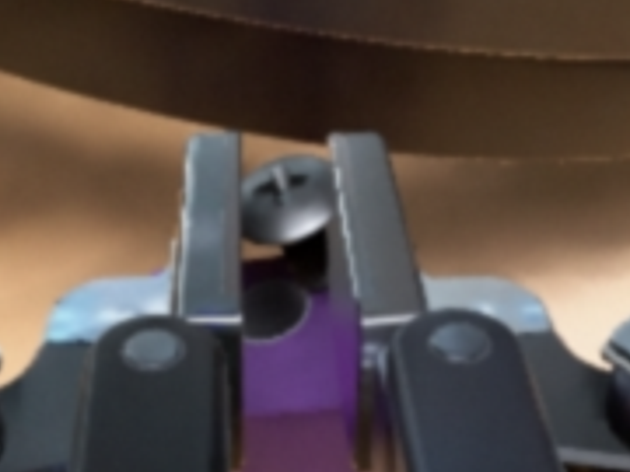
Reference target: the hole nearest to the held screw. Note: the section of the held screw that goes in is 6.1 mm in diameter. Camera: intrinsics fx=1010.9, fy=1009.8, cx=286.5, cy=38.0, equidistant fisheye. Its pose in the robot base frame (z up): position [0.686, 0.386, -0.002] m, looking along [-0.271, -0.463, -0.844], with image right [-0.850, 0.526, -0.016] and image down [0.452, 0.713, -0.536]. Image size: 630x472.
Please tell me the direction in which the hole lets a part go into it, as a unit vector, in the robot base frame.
[0.00, 0.51, -0.86]
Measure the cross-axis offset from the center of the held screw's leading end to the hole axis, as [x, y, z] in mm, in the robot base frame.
[7.7, -1.7, -1.0]
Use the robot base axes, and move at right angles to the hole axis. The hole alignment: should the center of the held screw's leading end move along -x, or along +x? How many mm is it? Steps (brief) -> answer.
Move right ≈ -7.9 mm, along [-0.98, 0.18, 0.11]
Move to the far side ≈ 0.3 mm, along [-0.21, -0.84, -0.50]
x: -7.9 × -0.98 + 0.3 × -0.21 = 7.7 mm
Answer: 7.7 mm +x
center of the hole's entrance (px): [268, 310]
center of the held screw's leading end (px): [319, 279]
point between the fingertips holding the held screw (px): [285, 199]
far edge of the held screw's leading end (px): [312, 263]
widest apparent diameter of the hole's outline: 80 px
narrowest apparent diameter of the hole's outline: 54 px
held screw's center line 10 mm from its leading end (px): [299, 230]
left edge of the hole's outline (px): [231, 325]
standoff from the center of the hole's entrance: 2.1 mm
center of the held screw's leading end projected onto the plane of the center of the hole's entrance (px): [323, 289]
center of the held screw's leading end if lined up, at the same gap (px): [264, 299]
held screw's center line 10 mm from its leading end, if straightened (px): [299, 225]
